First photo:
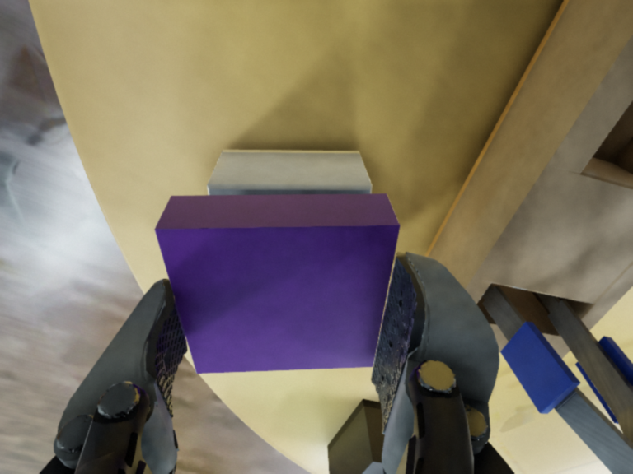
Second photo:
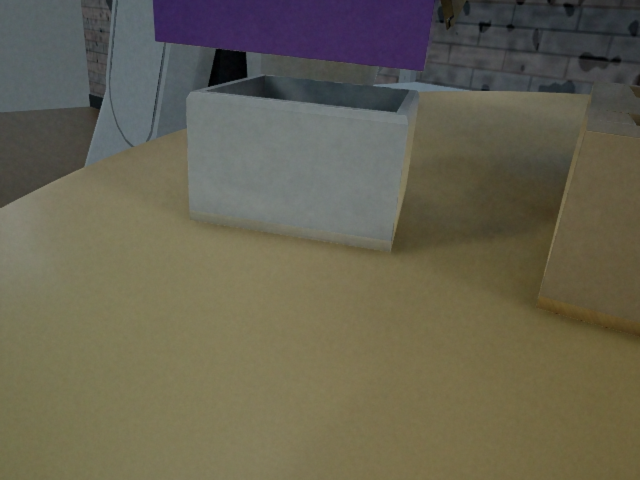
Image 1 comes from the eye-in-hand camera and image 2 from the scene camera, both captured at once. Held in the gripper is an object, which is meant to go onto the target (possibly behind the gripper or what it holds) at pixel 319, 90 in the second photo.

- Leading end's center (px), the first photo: (283, 273)
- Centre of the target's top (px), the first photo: (291, 254)
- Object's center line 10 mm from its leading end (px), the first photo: (283, 293)
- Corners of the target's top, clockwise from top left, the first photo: (206, 187), (372, 188), (358, 307), (224, 309)
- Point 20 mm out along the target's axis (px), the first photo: (290, 288)
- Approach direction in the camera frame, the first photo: [-0.04, -0.55, 0.83]
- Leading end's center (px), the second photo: (314, 44)
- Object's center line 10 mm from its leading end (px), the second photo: (317, 6)
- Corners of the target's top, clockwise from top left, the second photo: (186, 91), (259, 73), (419, 90), (409, 116)
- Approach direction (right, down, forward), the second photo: [-0.08, 0.92, 0.40]
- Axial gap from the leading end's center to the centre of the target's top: 13 mm
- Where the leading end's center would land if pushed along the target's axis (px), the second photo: (311, 89)
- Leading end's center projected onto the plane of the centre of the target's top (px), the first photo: (284, 252)
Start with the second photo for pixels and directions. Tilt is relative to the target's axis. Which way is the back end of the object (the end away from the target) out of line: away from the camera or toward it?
Toward it
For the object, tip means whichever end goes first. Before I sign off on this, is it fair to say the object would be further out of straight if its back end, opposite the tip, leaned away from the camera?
No
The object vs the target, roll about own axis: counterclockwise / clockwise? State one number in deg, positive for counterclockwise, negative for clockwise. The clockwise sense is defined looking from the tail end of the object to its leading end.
0
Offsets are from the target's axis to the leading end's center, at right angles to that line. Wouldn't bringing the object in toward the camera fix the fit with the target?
Yes
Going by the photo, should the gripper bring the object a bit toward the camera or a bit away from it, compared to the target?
A bit toward the camera, 1 mm.
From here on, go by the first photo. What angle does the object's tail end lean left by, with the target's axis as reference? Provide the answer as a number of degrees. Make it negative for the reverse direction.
-1
